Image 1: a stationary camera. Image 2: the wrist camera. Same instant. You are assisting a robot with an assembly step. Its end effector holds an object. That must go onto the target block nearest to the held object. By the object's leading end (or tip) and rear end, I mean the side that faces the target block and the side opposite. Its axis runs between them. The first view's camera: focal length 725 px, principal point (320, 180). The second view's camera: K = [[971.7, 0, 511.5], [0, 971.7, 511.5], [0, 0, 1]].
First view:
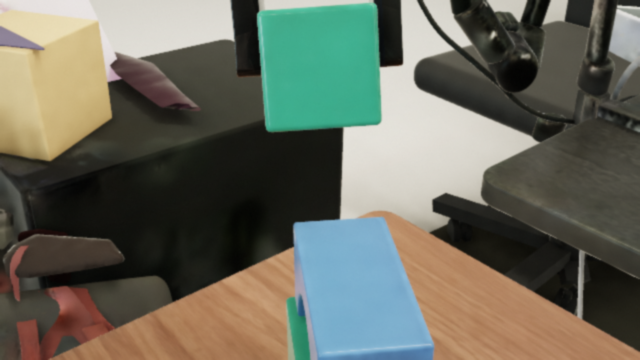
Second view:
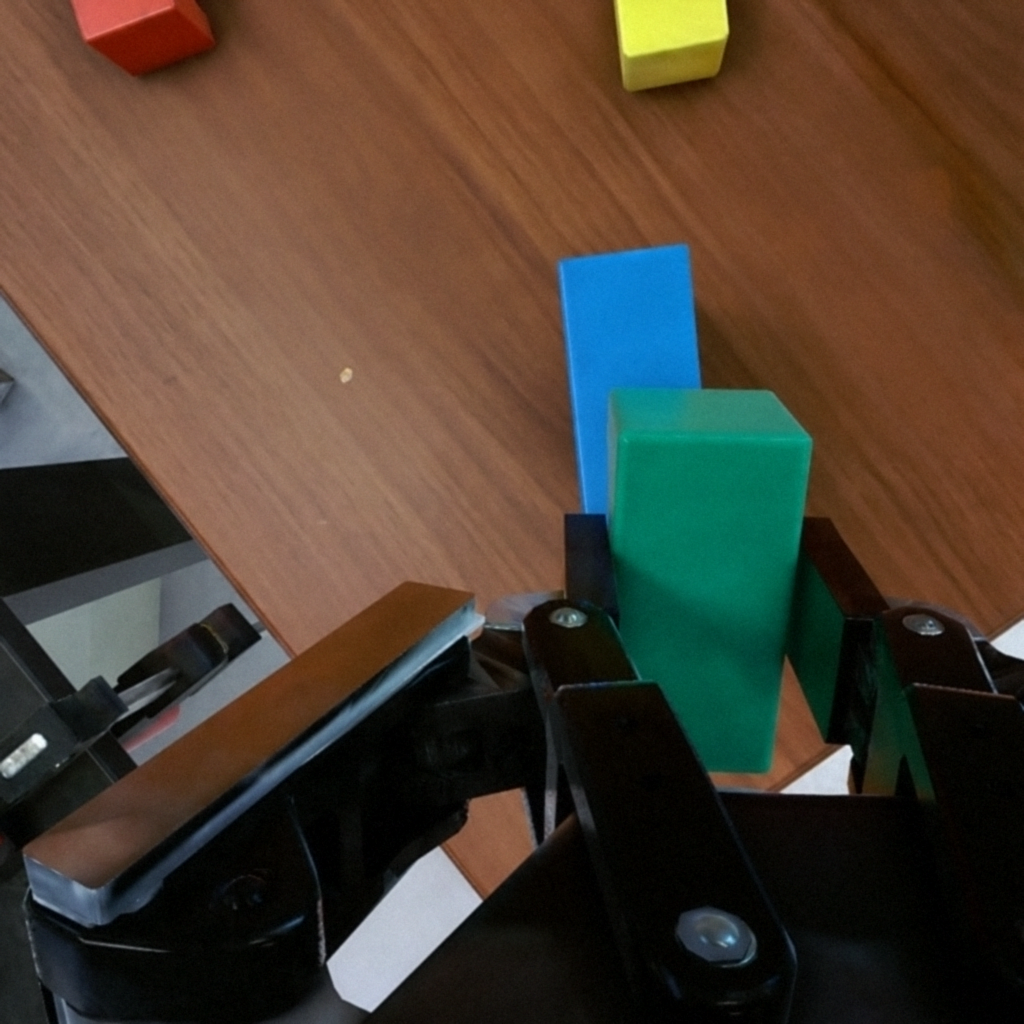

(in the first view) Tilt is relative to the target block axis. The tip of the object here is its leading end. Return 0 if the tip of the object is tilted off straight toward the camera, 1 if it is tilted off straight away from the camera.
0

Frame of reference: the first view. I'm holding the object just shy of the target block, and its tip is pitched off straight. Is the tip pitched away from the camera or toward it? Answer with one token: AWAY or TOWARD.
TOWARD

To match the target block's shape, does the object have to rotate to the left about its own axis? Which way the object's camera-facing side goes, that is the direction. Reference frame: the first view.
No

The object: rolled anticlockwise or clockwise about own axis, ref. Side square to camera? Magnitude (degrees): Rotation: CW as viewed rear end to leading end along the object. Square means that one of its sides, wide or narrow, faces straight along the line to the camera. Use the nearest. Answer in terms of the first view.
1° clockwise

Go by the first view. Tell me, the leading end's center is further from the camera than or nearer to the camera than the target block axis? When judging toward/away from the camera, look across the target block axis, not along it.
Further

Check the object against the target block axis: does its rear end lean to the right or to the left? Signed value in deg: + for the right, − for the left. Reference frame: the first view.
-5

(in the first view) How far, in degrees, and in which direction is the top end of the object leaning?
5° to the left
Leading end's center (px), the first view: (325, 112)
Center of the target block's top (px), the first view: (355, 275)
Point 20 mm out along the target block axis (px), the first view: (357, 213)
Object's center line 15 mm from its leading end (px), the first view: (321, 59)
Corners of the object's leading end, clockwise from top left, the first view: (282, 102), (370, 96), (382, 125), (265, 133)
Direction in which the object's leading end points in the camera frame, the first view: [0.07, 0.97, 0.23]
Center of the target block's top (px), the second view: (635, 389)
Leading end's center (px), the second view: (678, 544)
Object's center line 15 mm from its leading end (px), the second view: (689, 578)
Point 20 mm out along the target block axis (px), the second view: (636, 386)
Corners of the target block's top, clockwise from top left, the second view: (555, 258), (690, 241), (714, 519), (582, 531)
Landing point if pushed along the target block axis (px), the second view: (669, 523)
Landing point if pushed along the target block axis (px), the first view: (324, 218)
